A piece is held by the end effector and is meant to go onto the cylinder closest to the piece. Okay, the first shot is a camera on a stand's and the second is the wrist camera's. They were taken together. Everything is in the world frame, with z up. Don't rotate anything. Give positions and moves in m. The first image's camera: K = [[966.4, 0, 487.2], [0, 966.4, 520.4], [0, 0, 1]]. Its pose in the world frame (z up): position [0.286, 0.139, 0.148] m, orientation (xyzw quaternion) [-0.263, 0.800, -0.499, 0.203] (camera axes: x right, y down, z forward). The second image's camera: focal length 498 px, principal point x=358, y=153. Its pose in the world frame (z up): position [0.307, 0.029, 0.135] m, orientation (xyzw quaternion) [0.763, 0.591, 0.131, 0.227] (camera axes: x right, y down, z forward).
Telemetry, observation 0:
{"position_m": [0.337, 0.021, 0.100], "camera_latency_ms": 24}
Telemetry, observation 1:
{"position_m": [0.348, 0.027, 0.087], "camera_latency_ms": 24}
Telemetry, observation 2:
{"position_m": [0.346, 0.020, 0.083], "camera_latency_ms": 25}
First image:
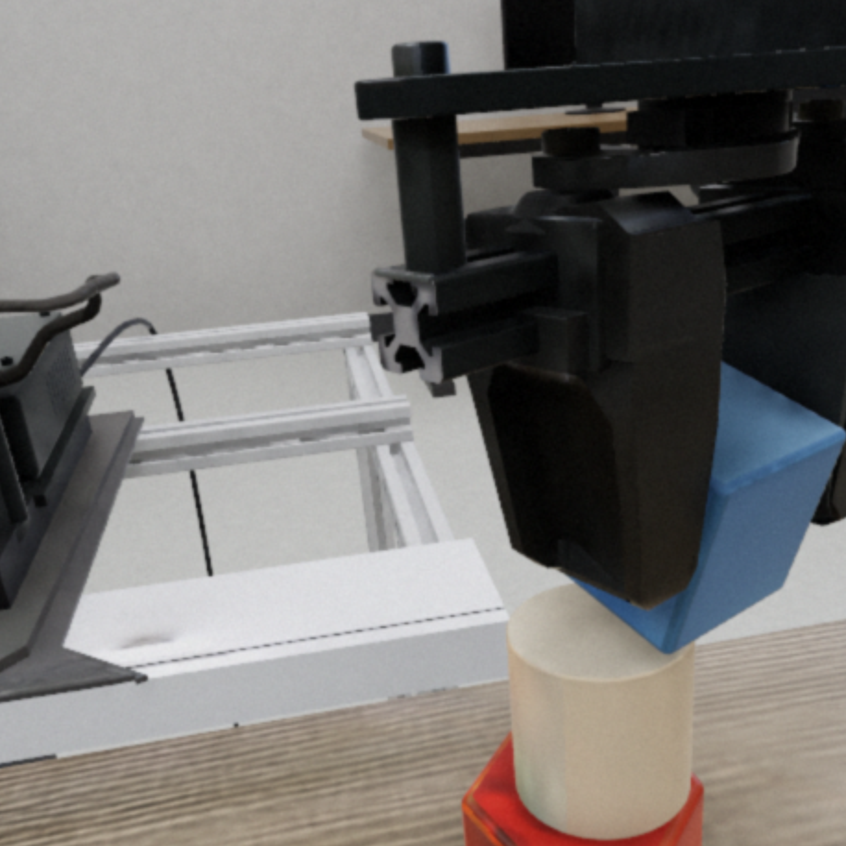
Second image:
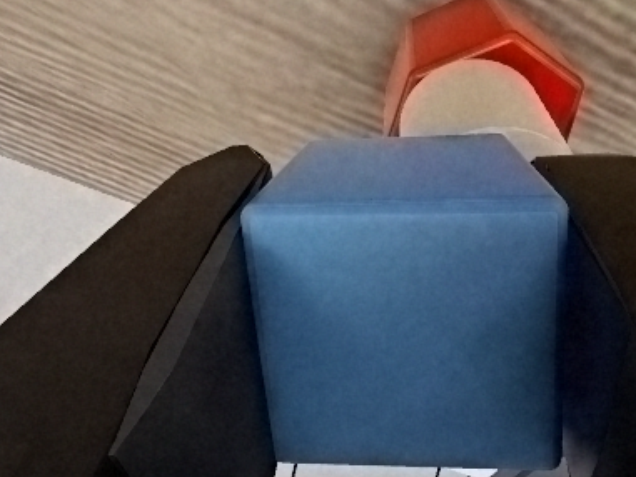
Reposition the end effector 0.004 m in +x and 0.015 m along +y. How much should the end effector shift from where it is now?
[0.004, 0.015, 0.000]

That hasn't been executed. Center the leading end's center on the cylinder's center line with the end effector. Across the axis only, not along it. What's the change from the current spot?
[0.003, 0.013, 0.000]

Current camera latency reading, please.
25 ms
